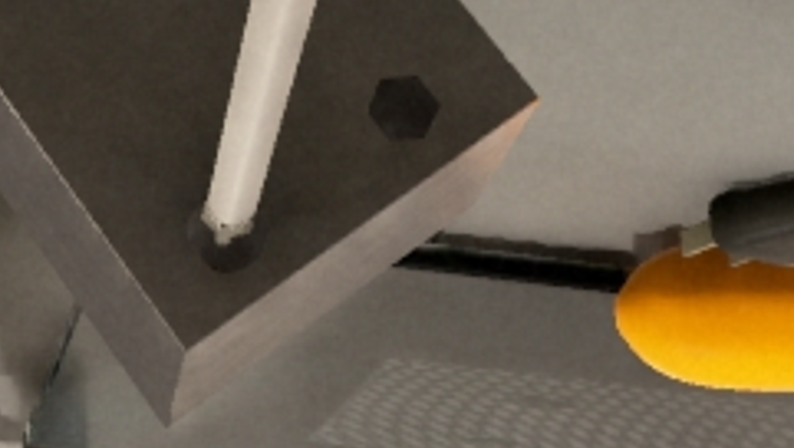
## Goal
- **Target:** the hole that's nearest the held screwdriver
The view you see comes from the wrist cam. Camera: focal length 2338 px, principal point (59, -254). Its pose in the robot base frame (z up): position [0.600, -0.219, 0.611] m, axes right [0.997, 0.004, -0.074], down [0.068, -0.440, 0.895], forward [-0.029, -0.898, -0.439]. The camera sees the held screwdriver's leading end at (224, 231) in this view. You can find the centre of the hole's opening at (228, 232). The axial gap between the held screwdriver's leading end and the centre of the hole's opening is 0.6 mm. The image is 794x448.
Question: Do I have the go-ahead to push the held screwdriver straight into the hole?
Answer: Yes. It's lined up and straight, so push it straight in.
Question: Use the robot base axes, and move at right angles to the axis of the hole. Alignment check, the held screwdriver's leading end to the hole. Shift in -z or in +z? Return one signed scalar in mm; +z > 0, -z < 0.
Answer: -0.1
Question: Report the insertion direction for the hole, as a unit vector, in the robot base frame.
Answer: [0.00, -1.00, 0.00]
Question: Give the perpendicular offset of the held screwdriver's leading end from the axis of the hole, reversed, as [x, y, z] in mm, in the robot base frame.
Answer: [0.5, 0.0, -0.1]
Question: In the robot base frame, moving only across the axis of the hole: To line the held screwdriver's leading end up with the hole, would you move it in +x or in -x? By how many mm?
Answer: 0.5 mm +x
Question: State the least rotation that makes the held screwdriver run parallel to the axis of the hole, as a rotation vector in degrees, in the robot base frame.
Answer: [0, 0, 0]
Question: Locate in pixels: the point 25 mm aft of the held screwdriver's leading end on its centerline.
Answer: (237, 174)
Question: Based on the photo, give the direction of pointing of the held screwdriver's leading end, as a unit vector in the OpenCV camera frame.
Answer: [0.00, 0.44, 0.90]
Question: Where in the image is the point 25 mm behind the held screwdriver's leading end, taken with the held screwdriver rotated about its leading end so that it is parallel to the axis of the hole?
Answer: (239, 174)
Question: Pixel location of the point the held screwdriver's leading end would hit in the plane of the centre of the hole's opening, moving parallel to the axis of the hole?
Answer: (223, 232)
